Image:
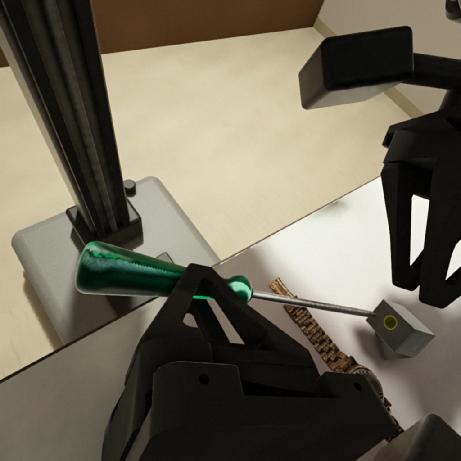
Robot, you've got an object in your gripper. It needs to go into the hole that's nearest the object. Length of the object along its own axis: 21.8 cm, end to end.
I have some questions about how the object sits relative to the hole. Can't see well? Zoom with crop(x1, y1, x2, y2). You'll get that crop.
crop(320, 260, 420, 360)
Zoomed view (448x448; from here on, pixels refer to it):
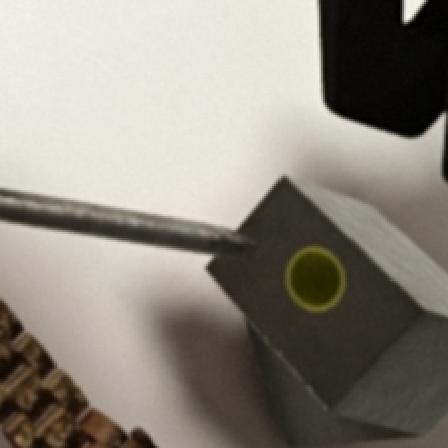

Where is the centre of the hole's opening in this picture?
(314,278)

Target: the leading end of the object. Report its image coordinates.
(259,247)

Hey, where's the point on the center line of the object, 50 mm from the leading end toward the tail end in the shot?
(49,212)

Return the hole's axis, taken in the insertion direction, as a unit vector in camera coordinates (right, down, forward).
[0.86, 0.33, 0.39]

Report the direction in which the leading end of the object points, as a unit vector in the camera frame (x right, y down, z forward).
[0.89, 0.23, 0.39]

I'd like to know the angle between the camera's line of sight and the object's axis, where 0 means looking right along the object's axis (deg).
37.4°

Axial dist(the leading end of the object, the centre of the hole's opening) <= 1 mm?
no

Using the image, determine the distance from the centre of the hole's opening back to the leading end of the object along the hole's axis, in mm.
16 mm

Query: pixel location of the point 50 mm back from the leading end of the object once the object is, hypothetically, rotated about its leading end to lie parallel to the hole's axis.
(59,183)

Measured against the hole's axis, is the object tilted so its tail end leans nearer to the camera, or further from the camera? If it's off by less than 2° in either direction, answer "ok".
ok

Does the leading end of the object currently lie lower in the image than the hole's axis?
no

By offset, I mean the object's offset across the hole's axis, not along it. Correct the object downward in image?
Yes

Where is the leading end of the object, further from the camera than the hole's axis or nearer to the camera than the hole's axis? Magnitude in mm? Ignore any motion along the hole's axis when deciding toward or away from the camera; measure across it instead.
0 mm

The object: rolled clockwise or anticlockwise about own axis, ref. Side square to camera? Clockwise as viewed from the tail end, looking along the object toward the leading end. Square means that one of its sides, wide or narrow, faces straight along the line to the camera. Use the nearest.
clockwise
